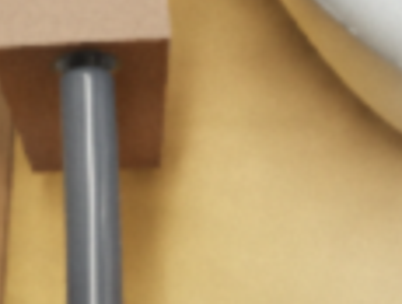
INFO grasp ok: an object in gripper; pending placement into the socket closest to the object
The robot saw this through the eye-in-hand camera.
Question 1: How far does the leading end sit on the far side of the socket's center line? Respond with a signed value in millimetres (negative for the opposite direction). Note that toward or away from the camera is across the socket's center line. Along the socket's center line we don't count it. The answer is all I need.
0.0

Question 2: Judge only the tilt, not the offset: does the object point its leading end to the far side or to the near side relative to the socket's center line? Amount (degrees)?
1.9 deg to the near side

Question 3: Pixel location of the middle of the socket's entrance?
(86, 65)

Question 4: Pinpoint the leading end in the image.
(86, 73)

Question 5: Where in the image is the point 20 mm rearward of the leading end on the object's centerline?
(91, 170)

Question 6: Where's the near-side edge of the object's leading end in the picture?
(86, 63)

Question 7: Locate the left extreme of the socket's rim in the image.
(56, 66)

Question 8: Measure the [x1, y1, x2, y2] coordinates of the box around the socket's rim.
[56, 52, 116, 76]

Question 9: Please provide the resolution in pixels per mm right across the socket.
5.0

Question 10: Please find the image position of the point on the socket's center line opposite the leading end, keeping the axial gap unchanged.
(86, 73)

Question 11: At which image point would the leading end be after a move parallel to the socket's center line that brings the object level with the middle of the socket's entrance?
(86, 65)

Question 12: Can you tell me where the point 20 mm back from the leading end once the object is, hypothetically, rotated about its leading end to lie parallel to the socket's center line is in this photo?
(90, 169)
